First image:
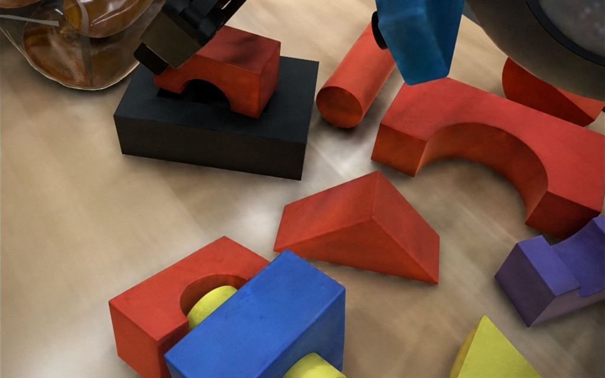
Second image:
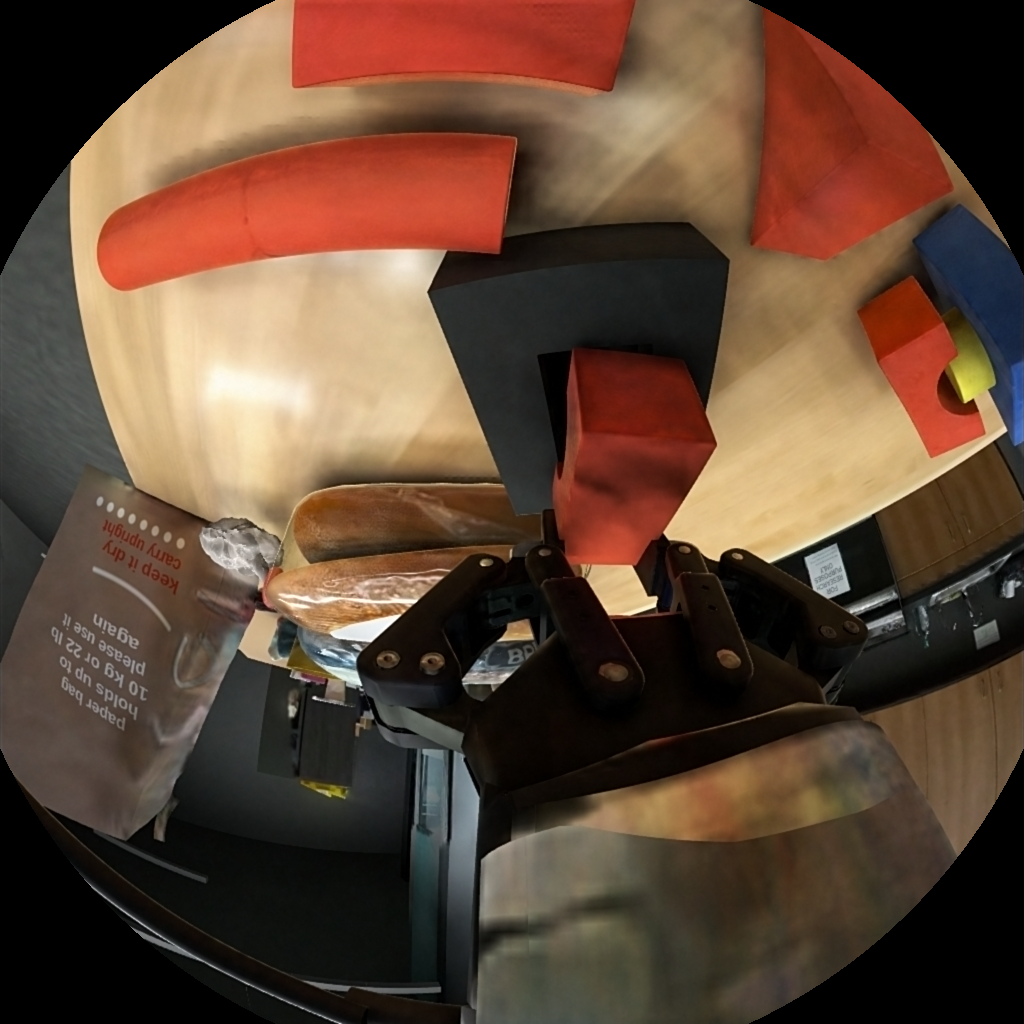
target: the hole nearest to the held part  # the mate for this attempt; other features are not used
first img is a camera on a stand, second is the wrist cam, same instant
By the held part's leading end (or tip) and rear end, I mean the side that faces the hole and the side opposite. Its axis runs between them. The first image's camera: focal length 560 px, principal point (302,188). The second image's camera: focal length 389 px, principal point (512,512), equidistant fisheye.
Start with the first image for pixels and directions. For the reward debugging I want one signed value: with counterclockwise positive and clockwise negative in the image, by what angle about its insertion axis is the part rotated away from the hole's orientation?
-12°
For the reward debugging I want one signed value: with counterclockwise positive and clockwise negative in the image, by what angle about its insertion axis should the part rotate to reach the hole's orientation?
12°
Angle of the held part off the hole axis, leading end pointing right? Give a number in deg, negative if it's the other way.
-1
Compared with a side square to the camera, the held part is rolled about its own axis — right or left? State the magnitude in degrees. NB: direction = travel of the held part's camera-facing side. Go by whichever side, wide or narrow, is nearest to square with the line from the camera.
left, 25°
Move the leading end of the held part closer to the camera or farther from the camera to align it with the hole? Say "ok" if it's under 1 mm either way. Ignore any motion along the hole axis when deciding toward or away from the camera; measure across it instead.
farther
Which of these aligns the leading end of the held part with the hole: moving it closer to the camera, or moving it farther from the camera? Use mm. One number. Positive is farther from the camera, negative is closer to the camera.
2.8
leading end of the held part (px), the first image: (217,86)
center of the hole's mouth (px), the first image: (217,86)
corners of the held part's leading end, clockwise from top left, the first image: (179,56), (277,86), (257,119), (154,86)
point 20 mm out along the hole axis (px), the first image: (216,63)
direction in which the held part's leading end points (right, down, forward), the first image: [-0.10, 0.64, 0.76]
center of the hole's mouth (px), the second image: (600,428)
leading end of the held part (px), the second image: (608,432)
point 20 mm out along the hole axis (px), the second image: (606,469)
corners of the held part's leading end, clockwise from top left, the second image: (572,345), (683,358), (630,491), (552,487)
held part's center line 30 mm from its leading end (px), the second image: (618,497)
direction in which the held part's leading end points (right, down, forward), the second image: [0.04, -0.85, 0.53]
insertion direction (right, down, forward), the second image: [0.03, -0.85, 0.52]
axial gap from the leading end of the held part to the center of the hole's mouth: 2.6 mm
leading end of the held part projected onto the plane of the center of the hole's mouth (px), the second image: (607,427)
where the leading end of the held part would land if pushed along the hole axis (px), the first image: (217,89)
